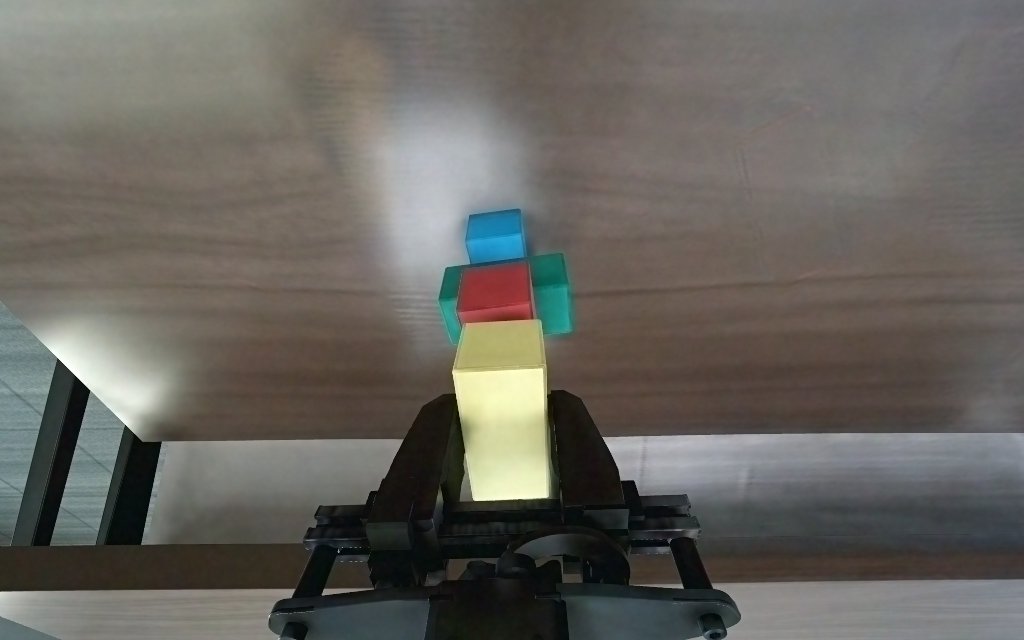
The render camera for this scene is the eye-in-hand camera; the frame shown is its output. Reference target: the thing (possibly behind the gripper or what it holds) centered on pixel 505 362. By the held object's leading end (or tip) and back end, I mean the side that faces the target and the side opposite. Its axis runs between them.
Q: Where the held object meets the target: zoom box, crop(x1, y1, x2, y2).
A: crop(360, 210, 650, 500)
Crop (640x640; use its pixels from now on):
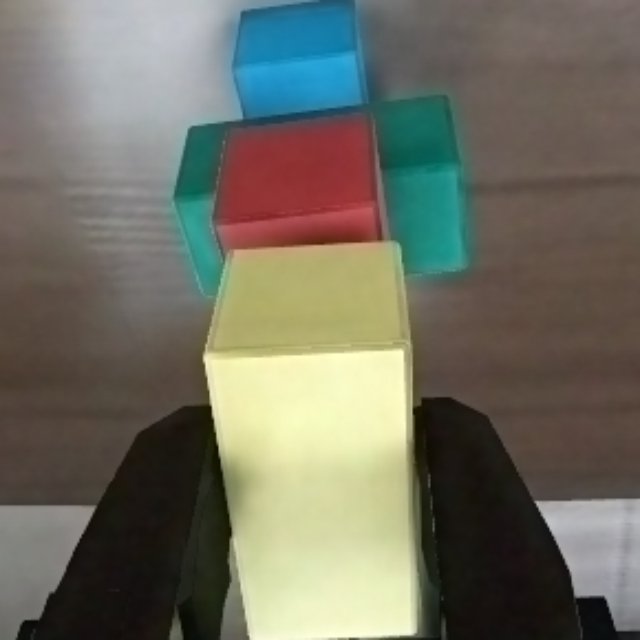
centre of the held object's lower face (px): (324,392)
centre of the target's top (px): (320,337)
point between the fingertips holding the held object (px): (321,452)
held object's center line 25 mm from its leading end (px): (323,496)
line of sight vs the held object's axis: 39°
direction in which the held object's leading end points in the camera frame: [-0.01, -0.50, 0.87]
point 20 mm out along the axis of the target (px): (320,420)
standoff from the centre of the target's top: 13.5 mm
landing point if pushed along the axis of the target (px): (324,337)

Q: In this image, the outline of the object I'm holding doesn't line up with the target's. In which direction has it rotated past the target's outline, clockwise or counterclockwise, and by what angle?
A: Clockwise, 5°.

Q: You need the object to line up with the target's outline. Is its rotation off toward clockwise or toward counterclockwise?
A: It's off toward clockwise.

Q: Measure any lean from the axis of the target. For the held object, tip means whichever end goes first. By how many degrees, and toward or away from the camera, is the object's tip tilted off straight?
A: 10 degrees, away from the camera.

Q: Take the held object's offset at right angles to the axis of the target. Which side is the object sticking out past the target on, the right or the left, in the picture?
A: right

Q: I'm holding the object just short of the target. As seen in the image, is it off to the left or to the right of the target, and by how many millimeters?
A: To the right, 0.7 mm
